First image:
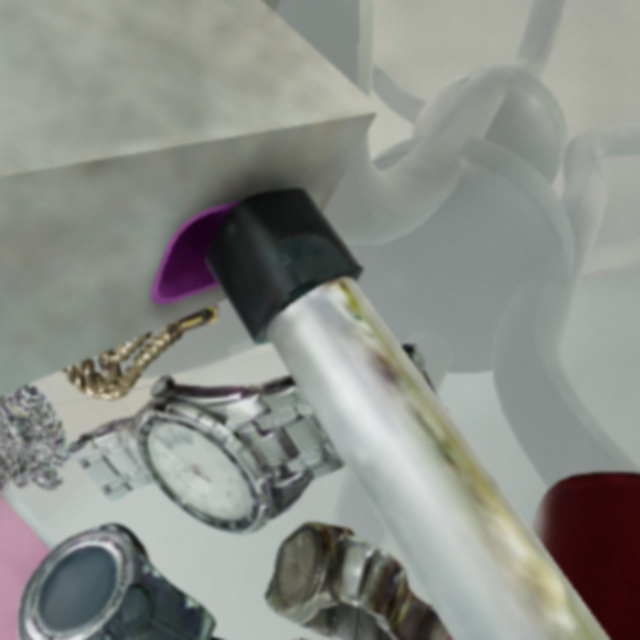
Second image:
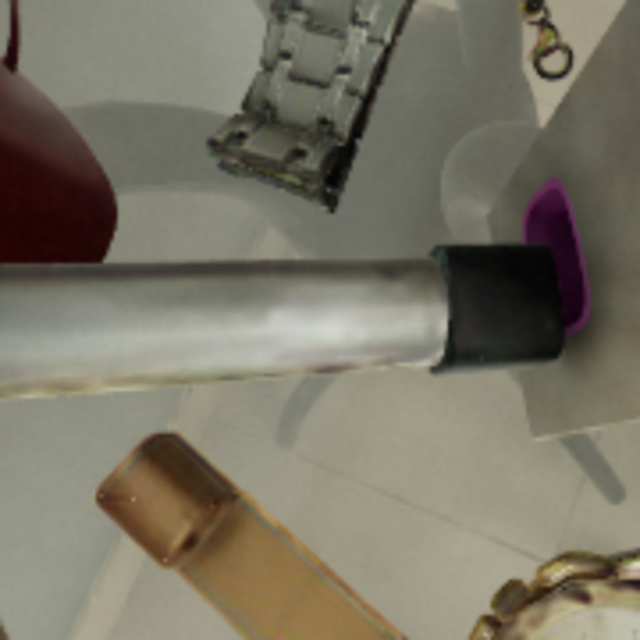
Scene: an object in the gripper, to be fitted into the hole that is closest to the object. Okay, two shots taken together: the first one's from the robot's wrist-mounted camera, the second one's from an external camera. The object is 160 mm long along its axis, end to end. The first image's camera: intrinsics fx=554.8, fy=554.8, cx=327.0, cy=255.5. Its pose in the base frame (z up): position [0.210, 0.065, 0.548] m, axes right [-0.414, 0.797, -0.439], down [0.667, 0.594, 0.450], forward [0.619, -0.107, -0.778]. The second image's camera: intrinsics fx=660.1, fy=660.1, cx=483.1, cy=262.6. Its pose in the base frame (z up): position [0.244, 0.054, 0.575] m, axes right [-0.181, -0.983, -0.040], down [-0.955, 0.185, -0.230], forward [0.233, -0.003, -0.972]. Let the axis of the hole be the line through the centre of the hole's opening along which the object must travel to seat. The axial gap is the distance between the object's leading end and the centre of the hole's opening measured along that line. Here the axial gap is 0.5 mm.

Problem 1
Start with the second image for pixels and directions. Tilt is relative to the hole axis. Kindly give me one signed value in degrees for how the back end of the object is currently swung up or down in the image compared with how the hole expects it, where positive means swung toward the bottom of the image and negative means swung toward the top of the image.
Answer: -5°
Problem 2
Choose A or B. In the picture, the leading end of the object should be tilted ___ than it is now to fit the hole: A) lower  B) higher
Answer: B
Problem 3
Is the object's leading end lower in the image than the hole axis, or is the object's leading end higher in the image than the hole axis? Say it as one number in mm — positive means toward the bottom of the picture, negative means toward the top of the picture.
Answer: 5
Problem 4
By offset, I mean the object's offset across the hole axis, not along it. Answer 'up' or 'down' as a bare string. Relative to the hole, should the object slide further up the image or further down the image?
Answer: up
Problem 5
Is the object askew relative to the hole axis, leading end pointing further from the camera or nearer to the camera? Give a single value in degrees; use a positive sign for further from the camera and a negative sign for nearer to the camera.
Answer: 5
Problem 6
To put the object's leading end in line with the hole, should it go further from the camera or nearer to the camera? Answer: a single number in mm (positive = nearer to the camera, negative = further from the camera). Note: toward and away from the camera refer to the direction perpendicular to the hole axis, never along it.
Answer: 4
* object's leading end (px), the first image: (253, 222)
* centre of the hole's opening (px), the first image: (213, 251)
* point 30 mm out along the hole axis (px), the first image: (363, 433)
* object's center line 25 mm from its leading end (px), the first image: (359, 381)
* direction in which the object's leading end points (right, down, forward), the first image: [-0.54, -0.76, 0.36]
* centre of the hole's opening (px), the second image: (552, 261)
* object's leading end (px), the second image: (543, 305)
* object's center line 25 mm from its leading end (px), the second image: (340, 315)
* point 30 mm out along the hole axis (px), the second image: (293, 292)
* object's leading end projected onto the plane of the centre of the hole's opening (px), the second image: (546, 305)
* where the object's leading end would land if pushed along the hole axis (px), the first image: (251, 220)
